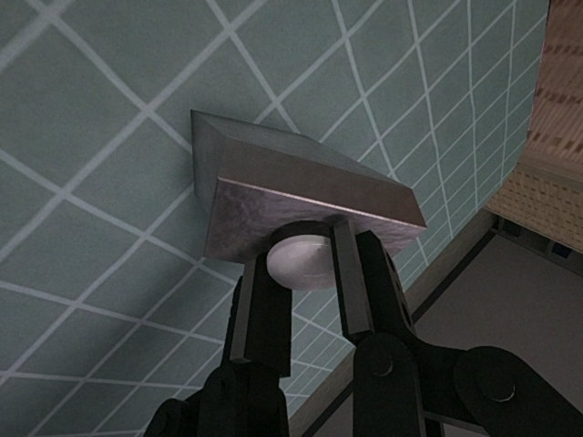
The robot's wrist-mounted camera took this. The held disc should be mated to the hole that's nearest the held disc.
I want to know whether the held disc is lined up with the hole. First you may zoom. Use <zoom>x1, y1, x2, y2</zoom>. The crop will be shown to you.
<zoom>250, 150, 410, 310</zoom>
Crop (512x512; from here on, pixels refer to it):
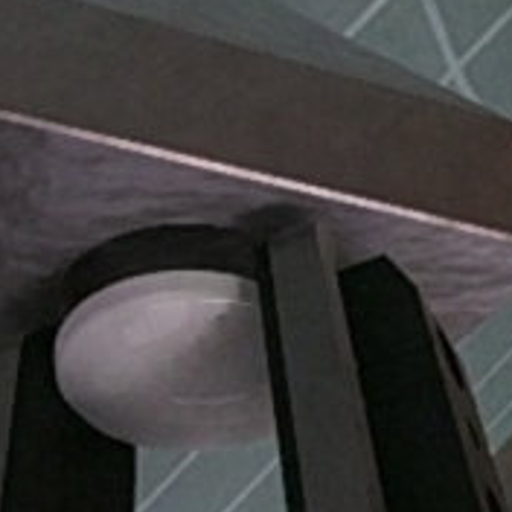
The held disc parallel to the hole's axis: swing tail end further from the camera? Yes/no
yes
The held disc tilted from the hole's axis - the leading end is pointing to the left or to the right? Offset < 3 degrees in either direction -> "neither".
neither
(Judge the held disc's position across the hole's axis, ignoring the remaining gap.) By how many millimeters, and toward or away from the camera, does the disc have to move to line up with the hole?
2.6 mm away from the camera.
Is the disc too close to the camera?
Yes.
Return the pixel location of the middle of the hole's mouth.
x=182, y=303
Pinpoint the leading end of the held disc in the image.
x=187, y=323
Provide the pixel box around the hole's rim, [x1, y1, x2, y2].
[57, 223, 308, 368]
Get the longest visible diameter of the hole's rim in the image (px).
252
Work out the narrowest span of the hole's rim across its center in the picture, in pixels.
144
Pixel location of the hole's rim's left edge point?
x=58, y=308
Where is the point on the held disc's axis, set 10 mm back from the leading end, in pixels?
x=188, y=396
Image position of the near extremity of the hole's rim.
x=178, y=223
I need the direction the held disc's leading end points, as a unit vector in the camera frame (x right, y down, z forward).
[0.03, -0.70, 0.71]
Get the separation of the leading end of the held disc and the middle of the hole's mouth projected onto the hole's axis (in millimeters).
4.5
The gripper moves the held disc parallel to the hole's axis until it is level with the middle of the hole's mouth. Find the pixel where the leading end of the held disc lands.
x=185, y=291
